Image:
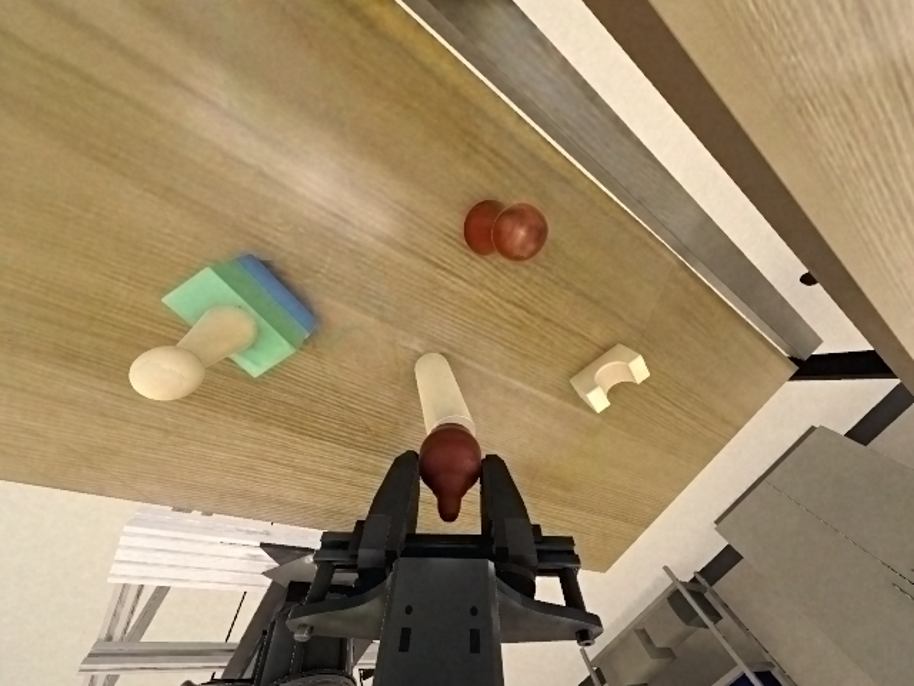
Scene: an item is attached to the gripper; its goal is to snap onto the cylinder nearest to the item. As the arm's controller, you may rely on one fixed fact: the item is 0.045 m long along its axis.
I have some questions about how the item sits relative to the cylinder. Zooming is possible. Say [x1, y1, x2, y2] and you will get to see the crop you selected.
[340, 340, 550, 550]
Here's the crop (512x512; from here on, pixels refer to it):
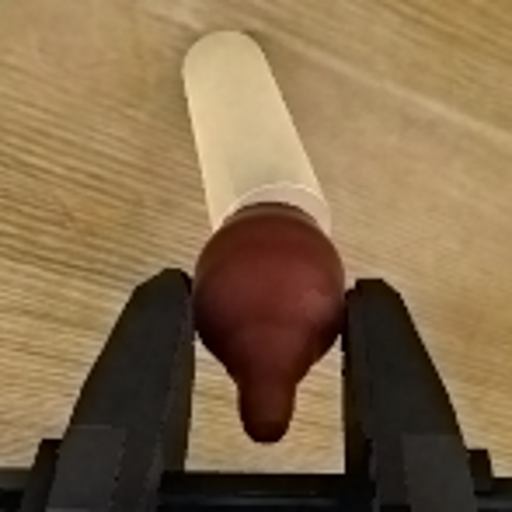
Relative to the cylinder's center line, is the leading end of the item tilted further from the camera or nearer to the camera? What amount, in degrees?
3.3 deg further
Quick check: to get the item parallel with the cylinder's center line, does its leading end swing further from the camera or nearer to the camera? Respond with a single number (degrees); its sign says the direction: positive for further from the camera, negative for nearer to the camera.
-3.3
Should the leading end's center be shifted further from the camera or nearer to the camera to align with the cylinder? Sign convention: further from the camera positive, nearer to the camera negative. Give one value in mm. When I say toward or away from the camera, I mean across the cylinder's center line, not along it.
8.5
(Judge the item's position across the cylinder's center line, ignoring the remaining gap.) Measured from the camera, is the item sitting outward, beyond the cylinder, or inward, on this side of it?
Inward
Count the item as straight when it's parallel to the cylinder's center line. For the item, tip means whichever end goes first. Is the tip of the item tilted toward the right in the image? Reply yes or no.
yes
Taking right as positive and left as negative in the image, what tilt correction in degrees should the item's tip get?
-12.2°
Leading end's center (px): (270, 246)
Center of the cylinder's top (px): (275, 235)
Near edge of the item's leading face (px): (257, 200)
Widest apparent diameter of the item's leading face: 115 px
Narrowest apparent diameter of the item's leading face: 91 px
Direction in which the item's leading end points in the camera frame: [0.00, -0.39, 0.92]
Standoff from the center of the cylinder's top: 12.4 mm
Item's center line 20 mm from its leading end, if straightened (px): (290, 314)
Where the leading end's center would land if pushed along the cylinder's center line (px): (260, 211)
